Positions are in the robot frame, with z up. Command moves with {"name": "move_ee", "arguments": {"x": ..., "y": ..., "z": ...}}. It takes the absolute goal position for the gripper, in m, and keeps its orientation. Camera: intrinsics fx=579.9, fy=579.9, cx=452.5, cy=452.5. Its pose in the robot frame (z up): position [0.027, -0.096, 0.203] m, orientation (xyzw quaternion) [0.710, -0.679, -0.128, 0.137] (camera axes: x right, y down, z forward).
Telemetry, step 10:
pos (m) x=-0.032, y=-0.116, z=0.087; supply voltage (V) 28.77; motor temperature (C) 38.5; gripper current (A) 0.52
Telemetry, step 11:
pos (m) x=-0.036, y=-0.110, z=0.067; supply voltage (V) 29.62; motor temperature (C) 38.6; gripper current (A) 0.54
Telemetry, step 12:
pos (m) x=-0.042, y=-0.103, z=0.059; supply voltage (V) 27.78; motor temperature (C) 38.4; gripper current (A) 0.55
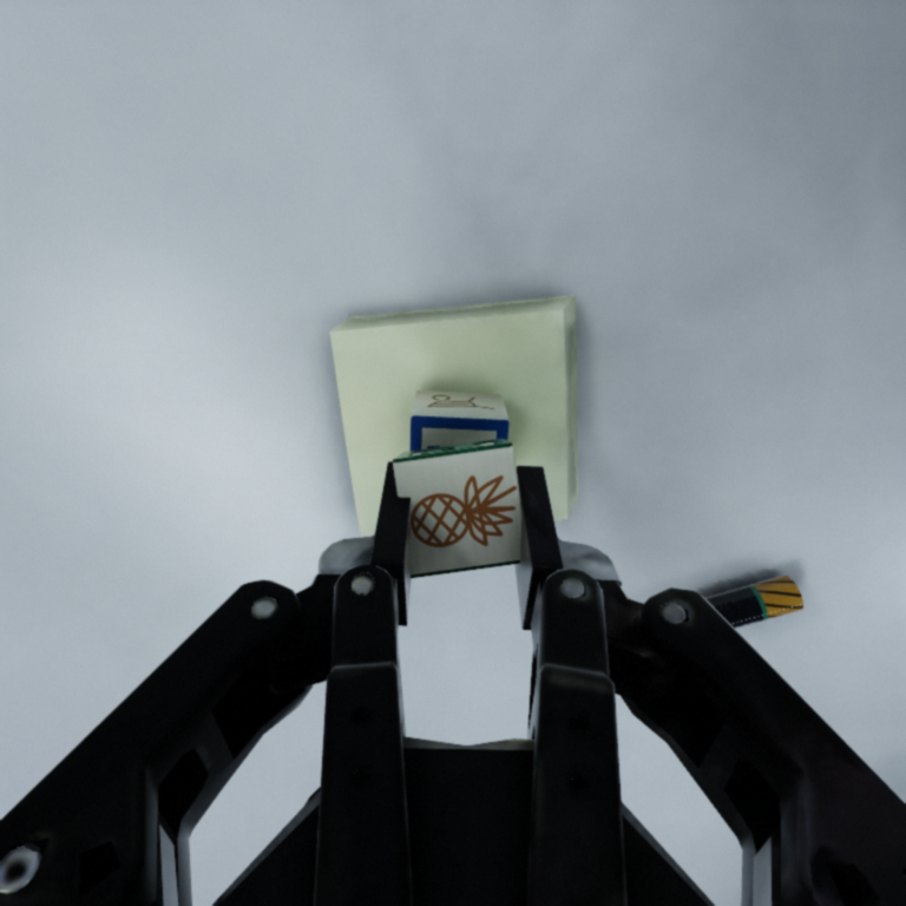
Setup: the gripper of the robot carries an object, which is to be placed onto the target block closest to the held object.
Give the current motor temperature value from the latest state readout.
38.4 C
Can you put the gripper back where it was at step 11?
{"name": "move_ee", "arguments": {"x": -0.036, "y": -0.110, "z": 0.067}}
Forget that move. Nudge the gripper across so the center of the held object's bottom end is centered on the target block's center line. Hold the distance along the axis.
{"name": "move_ee", "arguments": {"x": -0.036, "y": -0.102, "z": 0.059}}
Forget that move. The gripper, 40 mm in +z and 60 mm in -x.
{"name": "move_ee", "arguments": {"x": -0.102, "y": -0.103, "z": 0.099}}
